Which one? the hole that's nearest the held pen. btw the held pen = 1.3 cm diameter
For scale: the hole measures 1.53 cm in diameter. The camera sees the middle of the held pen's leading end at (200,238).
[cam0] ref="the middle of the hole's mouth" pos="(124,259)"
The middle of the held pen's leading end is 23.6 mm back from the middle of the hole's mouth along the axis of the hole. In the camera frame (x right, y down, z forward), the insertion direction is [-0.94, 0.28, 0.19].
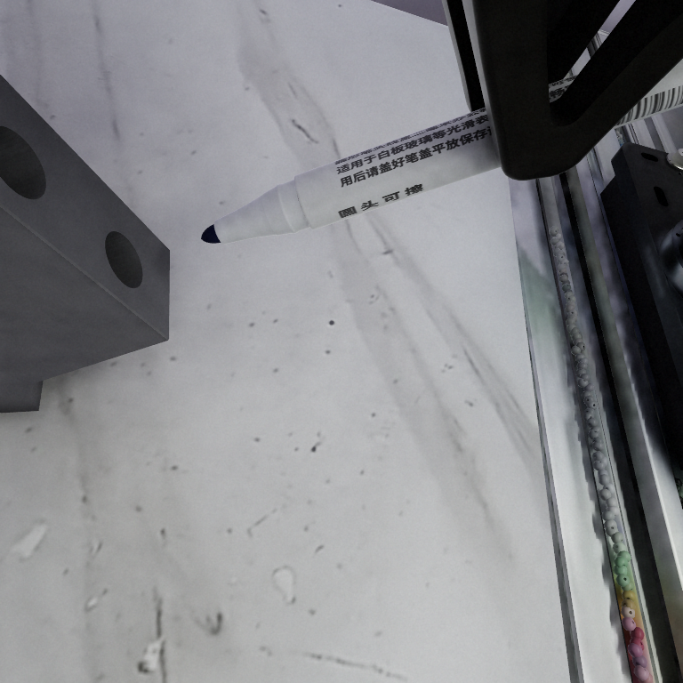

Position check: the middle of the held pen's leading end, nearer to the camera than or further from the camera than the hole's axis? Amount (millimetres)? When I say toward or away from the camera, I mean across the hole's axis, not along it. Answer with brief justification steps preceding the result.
Leading end at (200,238), hole at (124,259)
Gap along the axis ≈ 23.6 mm
Pushed straight in, it lands at (117,268)
Its miss has a component of 10.6 px nearer to the camera
Scale that way ≈ 1.99 px/mm
Offset = 10.6 / 1.99 = 5.3 mm
=> Nearer, 5.3 mm

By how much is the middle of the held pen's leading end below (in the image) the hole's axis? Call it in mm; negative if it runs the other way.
1.4

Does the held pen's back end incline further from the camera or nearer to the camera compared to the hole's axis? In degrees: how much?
0°

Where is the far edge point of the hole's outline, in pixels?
(138,255)

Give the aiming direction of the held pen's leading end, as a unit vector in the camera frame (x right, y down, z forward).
[-0.94, 0.28, 0.19]

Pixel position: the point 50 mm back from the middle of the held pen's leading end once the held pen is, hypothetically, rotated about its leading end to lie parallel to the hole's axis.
(398,168)
